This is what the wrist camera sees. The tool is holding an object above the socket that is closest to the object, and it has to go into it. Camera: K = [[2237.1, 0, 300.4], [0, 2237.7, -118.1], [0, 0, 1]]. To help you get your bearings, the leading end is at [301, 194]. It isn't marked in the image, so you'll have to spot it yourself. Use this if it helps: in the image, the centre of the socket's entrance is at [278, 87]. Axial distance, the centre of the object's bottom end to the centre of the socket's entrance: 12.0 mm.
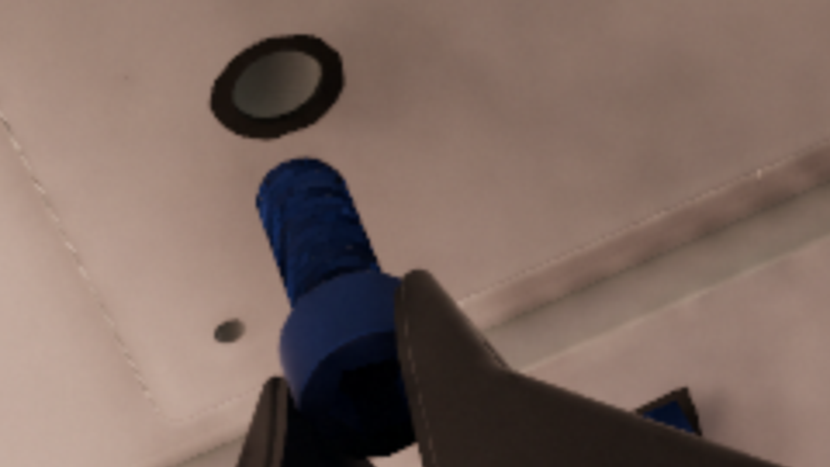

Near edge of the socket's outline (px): [264, 55]
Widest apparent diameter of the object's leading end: 92 px
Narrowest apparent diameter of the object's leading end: 74 px
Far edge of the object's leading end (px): [316, 229]
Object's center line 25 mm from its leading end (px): [370, 370]
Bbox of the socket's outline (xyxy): [232, 50, 323, 123]
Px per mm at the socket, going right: 10.7
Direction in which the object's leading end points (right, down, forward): [-0.22, -0.44, 0.87]
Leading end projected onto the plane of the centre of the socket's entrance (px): [264, 108]
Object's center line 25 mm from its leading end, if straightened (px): [390, 402]

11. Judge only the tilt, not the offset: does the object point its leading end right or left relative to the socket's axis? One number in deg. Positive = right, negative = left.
1.0

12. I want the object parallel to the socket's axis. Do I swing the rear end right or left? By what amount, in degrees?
Right, 1.0°

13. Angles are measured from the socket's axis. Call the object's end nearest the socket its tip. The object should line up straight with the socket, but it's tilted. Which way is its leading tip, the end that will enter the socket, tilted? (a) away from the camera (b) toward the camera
a

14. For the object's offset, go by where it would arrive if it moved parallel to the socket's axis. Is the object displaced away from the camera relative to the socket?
Yes

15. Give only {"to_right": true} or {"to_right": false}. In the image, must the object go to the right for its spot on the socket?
{"to_right": true}

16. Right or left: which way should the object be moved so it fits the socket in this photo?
right
